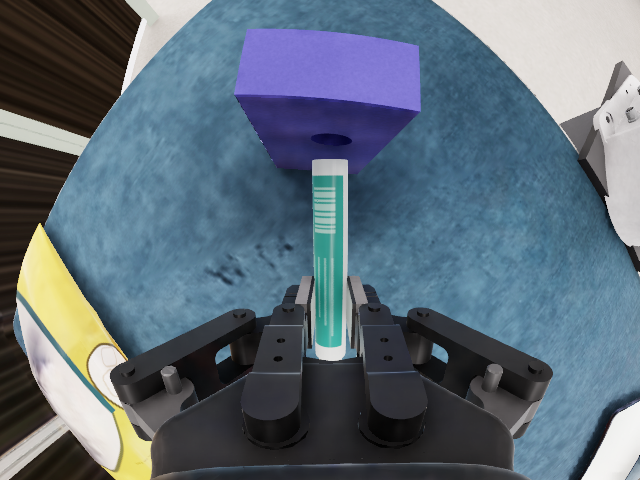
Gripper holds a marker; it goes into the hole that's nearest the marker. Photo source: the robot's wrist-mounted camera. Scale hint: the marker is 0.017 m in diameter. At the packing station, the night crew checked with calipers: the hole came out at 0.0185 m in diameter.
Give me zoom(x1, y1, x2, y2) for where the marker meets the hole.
zoom(210, 70, 420, 280)
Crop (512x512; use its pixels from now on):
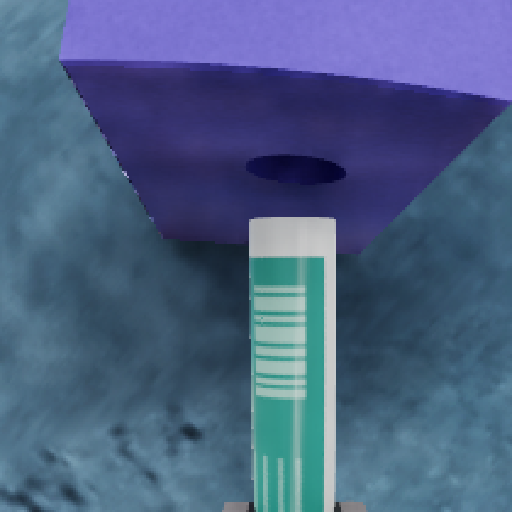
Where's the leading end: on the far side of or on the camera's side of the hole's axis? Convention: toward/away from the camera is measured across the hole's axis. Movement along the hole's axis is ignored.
Far side
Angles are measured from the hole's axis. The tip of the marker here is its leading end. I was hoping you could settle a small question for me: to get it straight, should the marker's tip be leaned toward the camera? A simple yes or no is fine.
No
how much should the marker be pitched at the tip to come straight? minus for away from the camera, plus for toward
-9°
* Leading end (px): (292, 219)
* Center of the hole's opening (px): (295, 170)
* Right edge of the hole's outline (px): (346, 174)
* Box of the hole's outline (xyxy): [244, 154, 346, 184]
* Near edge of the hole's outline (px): (296, 155)
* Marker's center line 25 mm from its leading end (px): (293, 345)
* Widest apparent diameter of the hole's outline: 102 px
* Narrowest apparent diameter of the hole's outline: 29 px
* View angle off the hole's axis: 74°
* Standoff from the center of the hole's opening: 6.7 mm
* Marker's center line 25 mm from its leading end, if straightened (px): (282, 345)
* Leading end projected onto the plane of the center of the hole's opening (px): (295, 186)
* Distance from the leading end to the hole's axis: 11.5 mm
